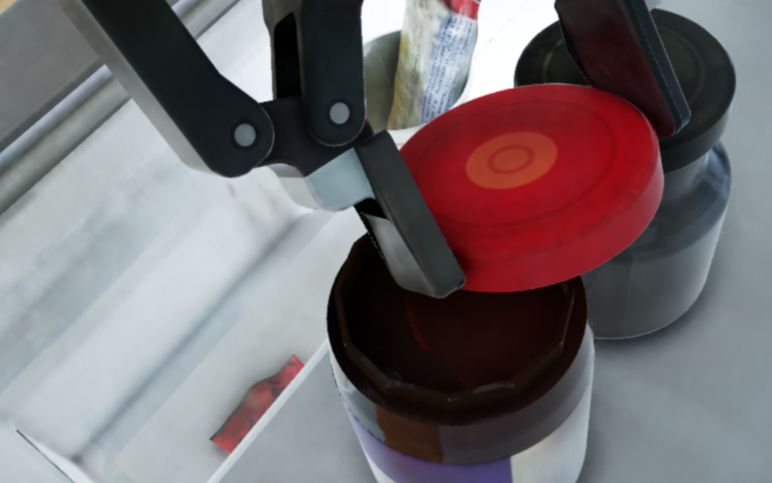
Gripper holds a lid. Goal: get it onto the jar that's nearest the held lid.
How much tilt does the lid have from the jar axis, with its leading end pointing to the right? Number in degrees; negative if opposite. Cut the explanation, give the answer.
9

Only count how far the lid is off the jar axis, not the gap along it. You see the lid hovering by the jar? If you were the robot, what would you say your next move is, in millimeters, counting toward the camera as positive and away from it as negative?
+17.0 mm

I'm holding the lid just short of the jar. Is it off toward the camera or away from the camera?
It's off away from the camera.

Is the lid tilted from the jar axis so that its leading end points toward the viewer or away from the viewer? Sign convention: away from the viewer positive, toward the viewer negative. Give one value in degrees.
-13
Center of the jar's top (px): [450, 289]
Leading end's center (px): [520, 195]
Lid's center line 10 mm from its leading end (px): [511, 162]
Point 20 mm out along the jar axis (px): [443, 240]
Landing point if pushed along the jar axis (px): [520, 226]
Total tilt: 16°
